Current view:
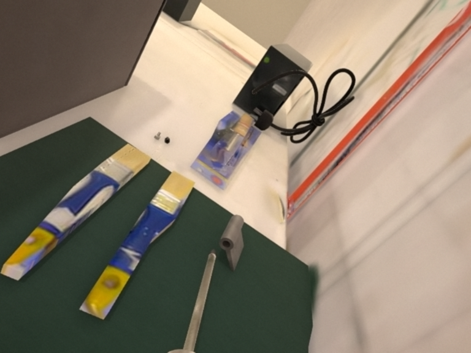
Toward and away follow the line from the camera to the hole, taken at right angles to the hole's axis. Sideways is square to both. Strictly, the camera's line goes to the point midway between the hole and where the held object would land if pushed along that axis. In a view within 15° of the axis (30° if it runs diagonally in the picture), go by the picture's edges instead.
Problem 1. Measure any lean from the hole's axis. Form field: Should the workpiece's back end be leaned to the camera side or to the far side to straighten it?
The back end should be leaned 8° to the far side.
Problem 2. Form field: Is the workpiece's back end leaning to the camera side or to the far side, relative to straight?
The back end leans 8° to the camera side.
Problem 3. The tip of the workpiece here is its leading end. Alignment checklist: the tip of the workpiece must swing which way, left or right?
right
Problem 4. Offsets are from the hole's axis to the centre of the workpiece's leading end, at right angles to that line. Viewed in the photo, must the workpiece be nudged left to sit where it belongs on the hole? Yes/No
No
